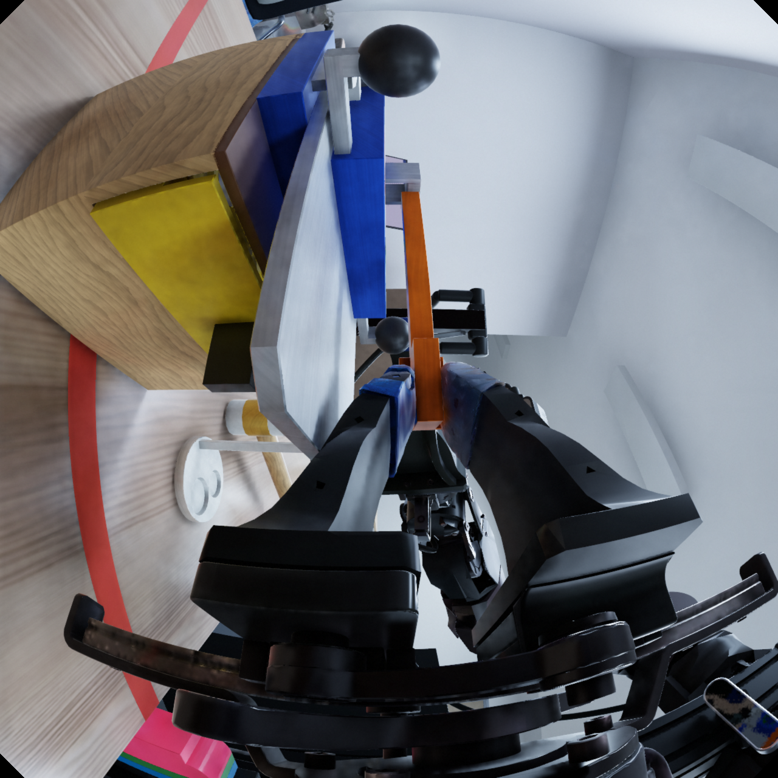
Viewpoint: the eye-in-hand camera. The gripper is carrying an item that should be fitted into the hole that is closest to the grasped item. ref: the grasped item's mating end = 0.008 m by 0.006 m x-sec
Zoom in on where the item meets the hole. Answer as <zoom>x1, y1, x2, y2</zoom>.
<zoom>360, 160, 460, 260</zoom>
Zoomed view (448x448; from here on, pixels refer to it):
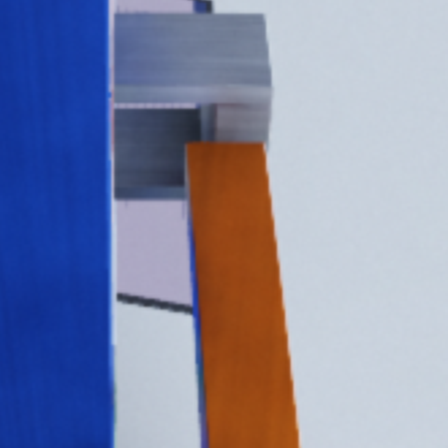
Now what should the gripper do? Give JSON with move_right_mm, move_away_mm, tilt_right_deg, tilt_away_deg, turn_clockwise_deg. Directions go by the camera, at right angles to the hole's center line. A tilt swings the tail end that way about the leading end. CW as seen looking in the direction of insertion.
{"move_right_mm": -7.3, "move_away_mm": 0.6, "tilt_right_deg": -1, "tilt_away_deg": -8, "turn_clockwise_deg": 0}
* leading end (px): (224, 156)
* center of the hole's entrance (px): (151, 143)
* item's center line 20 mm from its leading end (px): (236, 305)
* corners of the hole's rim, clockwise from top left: (95, 106), (209, 107), (205, 179), (96, 179)
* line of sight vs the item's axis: 47°
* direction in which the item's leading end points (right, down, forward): [-0.03, -0.97, 0.23]
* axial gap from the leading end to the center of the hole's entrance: 3.4 mm
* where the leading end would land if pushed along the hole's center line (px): (223, 136)
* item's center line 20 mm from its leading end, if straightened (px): (233, 285)
